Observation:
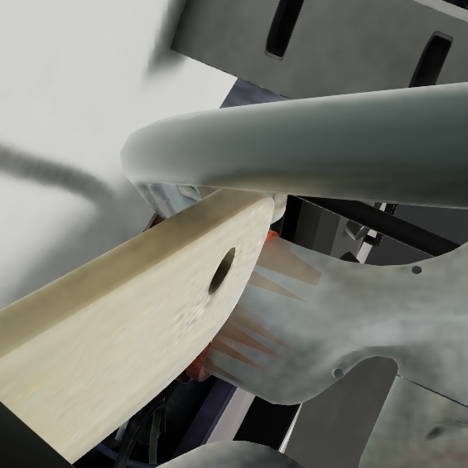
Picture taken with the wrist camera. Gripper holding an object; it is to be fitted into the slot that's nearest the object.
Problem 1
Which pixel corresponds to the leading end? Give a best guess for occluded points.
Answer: [242, 250]

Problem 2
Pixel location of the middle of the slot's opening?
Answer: [426, 74]

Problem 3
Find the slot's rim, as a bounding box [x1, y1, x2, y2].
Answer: [405, 36, 449, 113]

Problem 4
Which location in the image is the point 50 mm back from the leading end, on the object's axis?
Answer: [77, 361]

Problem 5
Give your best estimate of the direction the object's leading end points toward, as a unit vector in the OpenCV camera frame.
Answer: [0.35, -0.20, 0.91]

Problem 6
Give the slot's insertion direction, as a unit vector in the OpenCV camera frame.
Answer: [0.27, -0.24, 0.93]

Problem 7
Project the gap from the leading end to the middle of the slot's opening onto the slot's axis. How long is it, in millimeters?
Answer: Unclear from nearly end-on: about 197 to 236 mm. A side view would help.

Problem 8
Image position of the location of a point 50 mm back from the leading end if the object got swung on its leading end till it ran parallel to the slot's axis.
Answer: [111, 380]

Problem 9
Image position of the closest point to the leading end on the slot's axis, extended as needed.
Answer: [239, 267]

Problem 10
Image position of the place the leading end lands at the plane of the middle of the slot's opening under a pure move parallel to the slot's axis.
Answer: [427, 66]

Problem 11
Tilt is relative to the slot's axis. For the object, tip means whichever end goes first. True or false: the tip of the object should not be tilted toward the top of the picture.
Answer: False

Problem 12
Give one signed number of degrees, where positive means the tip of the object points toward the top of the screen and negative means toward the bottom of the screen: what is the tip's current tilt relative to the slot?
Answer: -2

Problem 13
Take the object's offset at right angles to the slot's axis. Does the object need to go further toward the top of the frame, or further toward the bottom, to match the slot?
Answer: Further toward the bottom

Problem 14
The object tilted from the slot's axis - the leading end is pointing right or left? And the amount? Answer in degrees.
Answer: Right, 5°

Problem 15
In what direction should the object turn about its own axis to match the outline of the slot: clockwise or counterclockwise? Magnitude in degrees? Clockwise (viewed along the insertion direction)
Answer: Counterclockwise, 2°

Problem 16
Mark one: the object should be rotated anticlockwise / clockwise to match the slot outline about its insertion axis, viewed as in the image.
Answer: anticlockwise
